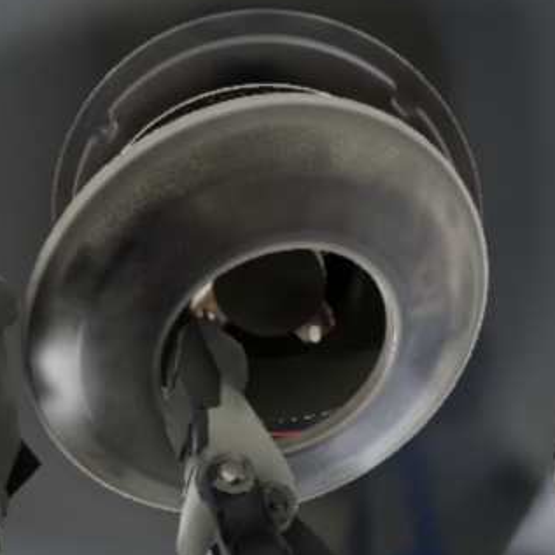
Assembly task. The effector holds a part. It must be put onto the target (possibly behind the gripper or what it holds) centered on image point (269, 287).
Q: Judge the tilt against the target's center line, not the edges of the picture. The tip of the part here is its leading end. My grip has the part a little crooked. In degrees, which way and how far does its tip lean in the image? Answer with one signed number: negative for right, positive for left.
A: 17°
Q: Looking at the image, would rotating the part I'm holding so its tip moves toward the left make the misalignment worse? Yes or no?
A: Yes
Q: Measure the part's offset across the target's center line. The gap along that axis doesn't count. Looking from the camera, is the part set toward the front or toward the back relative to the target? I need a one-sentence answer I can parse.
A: It is set toward the front.
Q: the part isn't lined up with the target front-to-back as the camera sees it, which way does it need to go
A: back, away from the camera
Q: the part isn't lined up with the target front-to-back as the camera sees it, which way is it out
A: forward, toward the camera
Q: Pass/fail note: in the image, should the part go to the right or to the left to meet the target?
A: To the left
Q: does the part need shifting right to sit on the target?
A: no
